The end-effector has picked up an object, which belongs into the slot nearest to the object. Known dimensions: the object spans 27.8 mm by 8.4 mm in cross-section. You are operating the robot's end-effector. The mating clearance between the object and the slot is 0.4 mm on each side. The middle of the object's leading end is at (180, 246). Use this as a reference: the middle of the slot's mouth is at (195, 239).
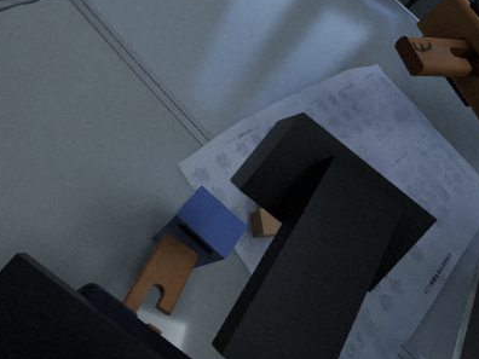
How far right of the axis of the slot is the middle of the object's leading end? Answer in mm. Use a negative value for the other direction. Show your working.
Leading end at (180, 246), slot at (195, 239)
Gap along the axis ≈ 7.9 mm
Pushed straight in, it lands at (187, 237)
Its miss has a component of 7.3 px left
Scale that way ≈ 1.5 px/mm
Offset = 7.3 / 1.5 = 4.9 mm
Answer: -4.9
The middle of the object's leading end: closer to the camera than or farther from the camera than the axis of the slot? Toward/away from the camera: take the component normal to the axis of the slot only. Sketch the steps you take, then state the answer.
Leading end at (180, 246), slot at (195, 239)
Gap along the axis ≈ 7.9 mm
Pushed straight in, it lands at (187, 237)
Its miss has a component of 3.5 px farther from the camera
Scale that way ≈ 0.53 px/mm
Offset = 3.5 / 0.53 = 6.6 mm
Answer: Farther
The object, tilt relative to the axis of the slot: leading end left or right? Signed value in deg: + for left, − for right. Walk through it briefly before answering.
Leading end at (180, 246)
30 mm back along its center line: (159, 285)
If it were straight, that would be at (152, 282)
The difference has a component of 7.4 px right
At about 1.65 px/mm, that's 7.4 / 1.65 = 4.5 mm
Its rear end leans asin(4.5 / 30) = 9° that way, so its leading end points left
Answer: +9
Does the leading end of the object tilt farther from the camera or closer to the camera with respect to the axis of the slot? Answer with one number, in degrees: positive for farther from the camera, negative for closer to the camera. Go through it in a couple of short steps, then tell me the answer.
If it were straight, the object would be seen about 72° from end-on
It's seen about 63° from end-on
Its rear end leans 72 - 63 = 9° closer to the camera, so its leading end points farther from the camera
Answer: +9
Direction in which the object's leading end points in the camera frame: [0.43, -0.64, 0.63]
